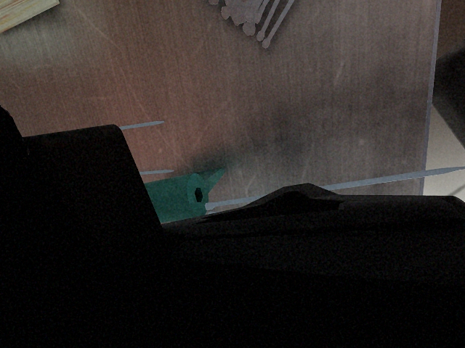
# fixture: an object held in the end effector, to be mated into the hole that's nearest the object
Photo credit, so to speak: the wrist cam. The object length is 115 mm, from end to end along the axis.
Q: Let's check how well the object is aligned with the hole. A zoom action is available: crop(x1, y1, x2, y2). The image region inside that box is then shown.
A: crop(170, 160, 270, 260)
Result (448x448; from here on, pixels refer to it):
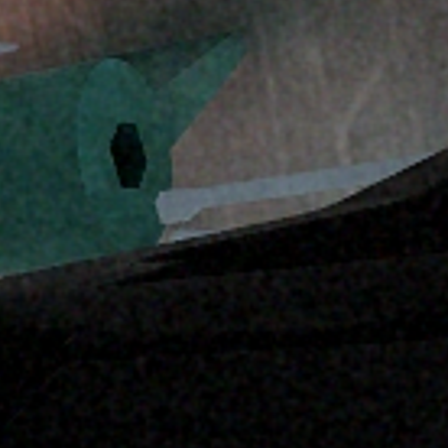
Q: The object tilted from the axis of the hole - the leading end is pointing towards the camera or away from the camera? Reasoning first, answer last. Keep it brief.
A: If it were straight, the object would be seen about 64° from end-on
It's seen about 58° from end-on
Its rear end leans 64 - 58 = 6° towards the camera, so its leading end points away from the camera
So: Away
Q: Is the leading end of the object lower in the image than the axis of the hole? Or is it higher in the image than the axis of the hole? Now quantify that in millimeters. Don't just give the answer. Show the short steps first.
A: Leading end at [157, 208], hole at [129, 155]
Gap along the axis ≈ 3.2 mm
Pushed straight in, it lands at [135, 211]
Its miss has a component of 56.7 px down in the image
Scale that way ≈ 7.6 px/mm
Offset = 56.7 / 7.6 = 7.5 mm
So: Lower, 7.5 mm
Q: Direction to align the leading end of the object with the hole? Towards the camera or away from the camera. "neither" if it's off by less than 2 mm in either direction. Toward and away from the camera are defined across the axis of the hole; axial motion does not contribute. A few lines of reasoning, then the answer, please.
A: Leading end at [157, 208], hole at [129, 155]
Gap along the axis ≈ 3.2 mm
Pushed straight in, it lands at [135, 211]
Its miss has a component of 1.4 px towards the camera
Scale that way ≈ 3.49 px/mm
Offset = 1.4 / 3.49 = 0.4 mm
So: neither
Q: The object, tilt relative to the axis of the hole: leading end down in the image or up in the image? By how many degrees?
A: 0 deg
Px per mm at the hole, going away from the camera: 3.5
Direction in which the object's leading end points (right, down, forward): [-0.90, 0.18, 0.40]
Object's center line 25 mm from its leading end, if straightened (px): [340, 181]
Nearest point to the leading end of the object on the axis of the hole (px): [150, 151]
